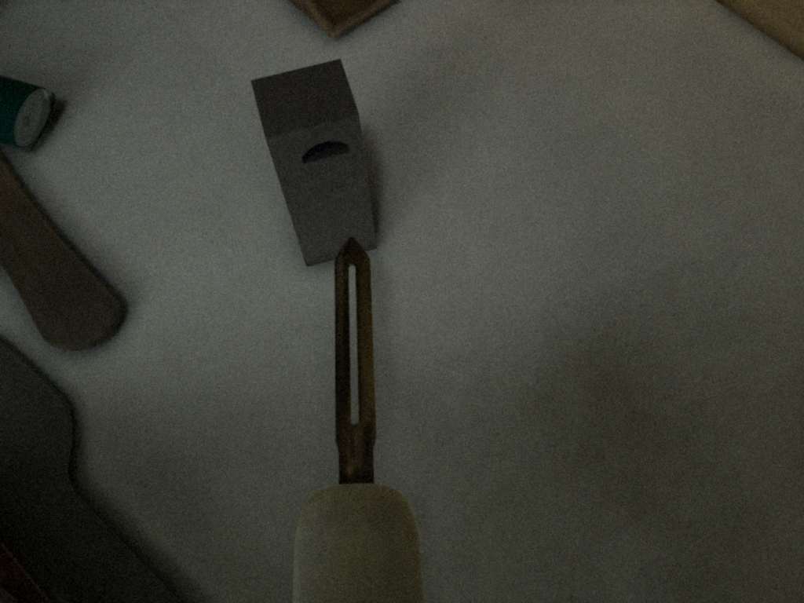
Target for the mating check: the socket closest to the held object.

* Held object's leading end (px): (351, 237)
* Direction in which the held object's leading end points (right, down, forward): [-0.05, -0.89, 0.46]
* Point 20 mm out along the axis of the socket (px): (341, 204)
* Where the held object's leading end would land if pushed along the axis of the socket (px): (325, 150)
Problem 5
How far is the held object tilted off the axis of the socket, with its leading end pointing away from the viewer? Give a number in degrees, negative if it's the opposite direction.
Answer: 2
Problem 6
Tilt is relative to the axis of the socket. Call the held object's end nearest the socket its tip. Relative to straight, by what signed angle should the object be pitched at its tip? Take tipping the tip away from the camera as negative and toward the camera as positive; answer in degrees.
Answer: +2°
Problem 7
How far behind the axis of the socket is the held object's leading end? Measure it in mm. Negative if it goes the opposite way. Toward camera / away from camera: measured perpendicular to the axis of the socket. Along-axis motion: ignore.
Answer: 0
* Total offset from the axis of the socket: 0 mm
